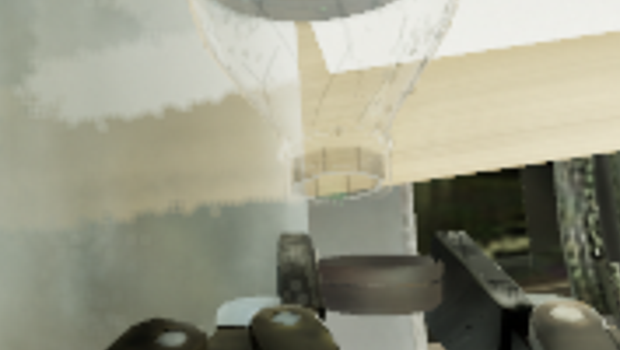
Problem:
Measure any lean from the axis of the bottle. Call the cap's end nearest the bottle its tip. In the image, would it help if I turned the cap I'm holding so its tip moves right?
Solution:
No
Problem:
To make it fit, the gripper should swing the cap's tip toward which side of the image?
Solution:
Left
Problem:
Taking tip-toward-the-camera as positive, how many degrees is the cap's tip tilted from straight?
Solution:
19 degrees
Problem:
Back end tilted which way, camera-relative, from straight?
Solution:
Away from the camera.
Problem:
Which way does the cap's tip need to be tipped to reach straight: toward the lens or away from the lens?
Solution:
Away from the lens, by 19°.
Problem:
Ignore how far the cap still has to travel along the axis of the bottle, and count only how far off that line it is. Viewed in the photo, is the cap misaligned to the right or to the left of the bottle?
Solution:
Right
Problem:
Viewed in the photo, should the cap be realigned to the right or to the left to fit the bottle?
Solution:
Left
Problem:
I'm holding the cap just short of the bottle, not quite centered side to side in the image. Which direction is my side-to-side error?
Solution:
Rightward.
